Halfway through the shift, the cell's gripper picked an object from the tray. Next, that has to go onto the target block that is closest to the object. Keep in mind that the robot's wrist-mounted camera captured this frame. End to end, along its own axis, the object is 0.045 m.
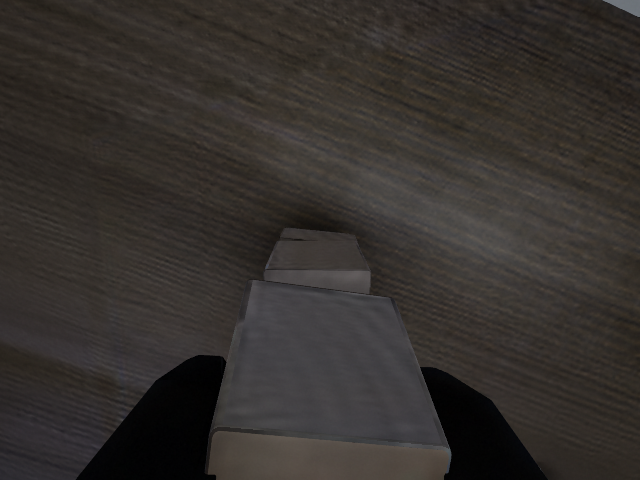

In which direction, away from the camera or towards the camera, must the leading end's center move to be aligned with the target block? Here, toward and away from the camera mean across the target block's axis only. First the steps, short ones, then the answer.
Leading end at (314, 342), target block at (317, 316)
Gap along the axis ≈ 23.9 mm
Pushed straight on, it lands at (316, 296)
Its miss has a component of 19.8 px towards the camera
Scale that way ≈ 3.16 px/mm
Offset = 19.8 / 3.16 = 6.3 mm
Answer: away
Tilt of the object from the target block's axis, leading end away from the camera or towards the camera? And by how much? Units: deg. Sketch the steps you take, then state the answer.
If it were straight, the object would be seen about 32° from end-on
It's seen about 43° from end-on
Its tail end leans 43 - 32 = 11° away from the camera, so its leading end points towards the camera
Answer: towards, 11 degrees
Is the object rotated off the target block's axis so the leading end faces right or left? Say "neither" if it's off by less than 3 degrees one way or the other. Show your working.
Leading end at (314, 342)
20 mm back along its center line: (311, 426)
If it were straight, that would be at (310, 409)
The difference has a component of 0.9 px right
At about 6.03 px/mm, that's 0.9 / 6.03 = 0.1 mm
Its tail end leans asin(0.1 / 20) = 0° that way
Answer: neither
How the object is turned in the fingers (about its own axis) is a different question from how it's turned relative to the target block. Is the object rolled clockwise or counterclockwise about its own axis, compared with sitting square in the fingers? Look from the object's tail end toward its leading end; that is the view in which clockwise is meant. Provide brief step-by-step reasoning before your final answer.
Across its leading end, its midline runs from (244, 334) to (381, 349)
Square in the fingers, that would run from (244, 339) to (382, 345)
So it's rolled about 4° clockwise
Answer: clockwise
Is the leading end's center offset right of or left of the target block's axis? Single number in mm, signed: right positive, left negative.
-0.6
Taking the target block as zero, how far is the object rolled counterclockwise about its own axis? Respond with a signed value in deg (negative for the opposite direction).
-7
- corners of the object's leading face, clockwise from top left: (247, 276), (397, 293), (369, 396), (243, 384)
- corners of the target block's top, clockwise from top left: (262, 269), (372, 269), (367, 359), (266, 358)
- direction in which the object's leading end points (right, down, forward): [0.01, -0.44, 0.90]
